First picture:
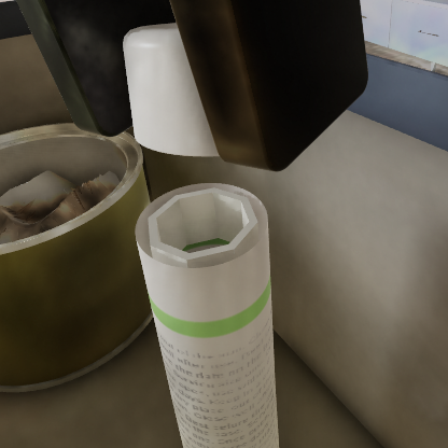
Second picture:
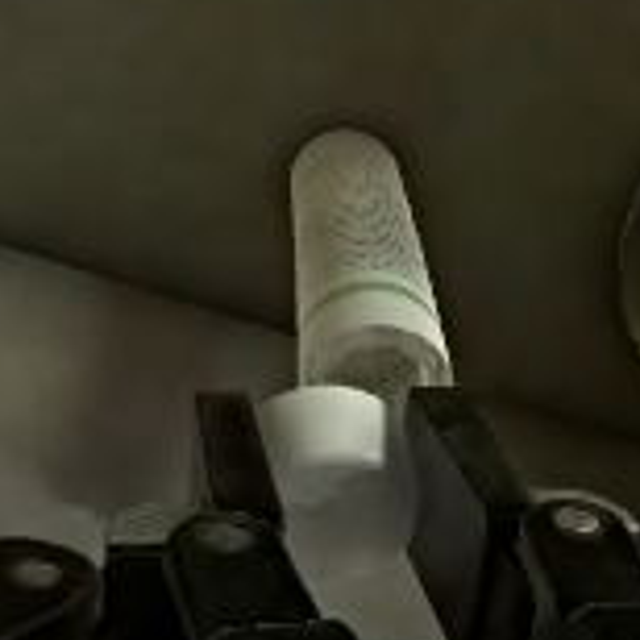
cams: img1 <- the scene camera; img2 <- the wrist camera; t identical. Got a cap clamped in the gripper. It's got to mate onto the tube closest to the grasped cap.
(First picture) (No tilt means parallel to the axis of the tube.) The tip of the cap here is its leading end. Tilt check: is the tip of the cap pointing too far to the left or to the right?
left

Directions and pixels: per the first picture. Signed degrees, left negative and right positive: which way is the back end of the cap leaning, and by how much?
+2°

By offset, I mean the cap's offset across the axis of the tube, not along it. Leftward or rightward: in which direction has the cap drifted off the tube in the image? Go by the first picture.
Rightward

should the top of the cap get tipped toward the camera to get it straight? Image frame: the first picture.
yes

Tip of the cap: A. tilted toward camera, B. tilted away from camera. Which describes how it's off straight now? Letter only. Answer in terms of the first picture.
A

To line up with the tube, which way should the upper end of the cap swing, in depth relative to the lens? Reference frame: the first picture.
Toward the lens

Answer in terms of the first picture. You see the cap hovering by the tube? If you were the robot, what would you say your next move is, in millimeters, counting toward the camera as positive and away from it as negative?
-8.6 mm

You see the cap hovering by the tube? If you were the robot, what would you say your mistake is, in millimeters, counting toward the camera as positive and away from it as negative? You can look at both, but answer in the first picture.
+8.6 mm
